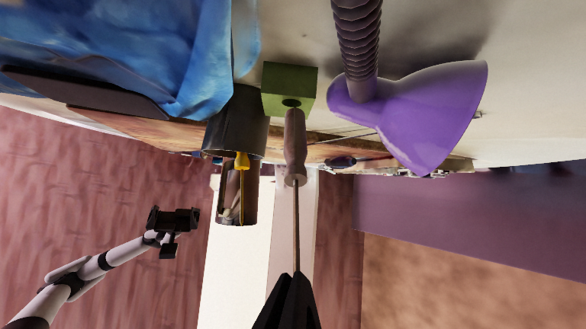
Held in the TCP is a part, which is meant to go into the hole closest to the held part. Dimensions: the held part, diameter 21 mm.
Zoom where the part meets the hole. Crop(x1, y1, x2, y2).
crop(250, 70, 350, 170)
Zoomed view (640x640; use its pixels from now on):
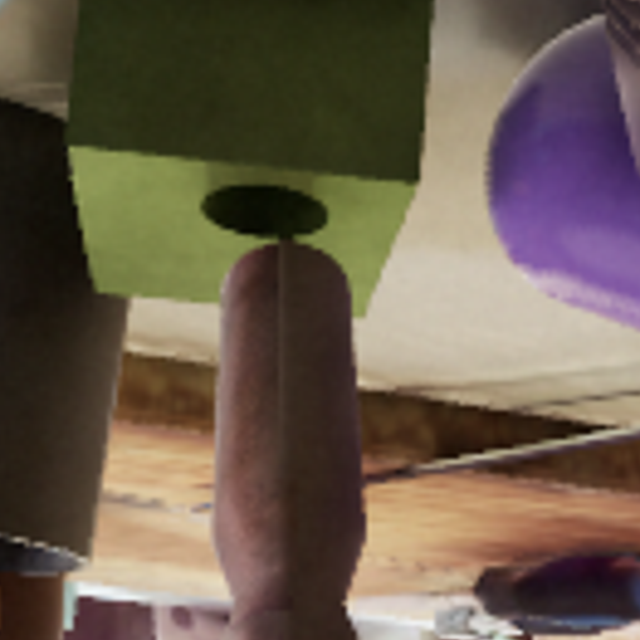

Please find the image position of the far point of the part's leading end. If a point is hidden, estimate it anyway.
(283, 326)

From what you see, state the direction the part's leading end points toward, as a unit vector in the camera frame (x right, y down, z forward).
[0.00, -0.75, 0.66]

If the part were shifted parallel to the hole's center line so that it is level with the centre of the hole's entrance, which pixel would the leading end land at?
(292, 209)

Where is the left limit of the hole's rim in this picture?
(200, 206)

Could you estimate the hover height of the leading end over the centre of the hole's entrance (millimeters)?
12.5

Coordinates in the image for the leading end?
(285, 282)

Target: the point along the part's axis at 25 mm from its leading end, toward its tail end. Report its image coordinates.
(287, 380)

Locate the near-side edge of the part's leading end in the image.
(288, 235)

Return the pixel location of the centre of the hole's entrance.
(265, 212)

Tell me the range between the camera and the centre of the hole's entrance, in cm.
22.7 cm

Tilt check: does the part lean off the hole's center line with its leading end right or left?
left

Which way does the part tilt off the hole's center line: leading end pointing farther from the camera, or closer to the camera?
farther

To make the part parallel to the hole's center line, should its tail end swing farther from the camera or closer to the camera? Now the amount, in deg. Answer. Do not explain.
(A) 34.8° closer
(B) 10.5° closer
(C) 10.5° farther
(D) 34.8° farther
D
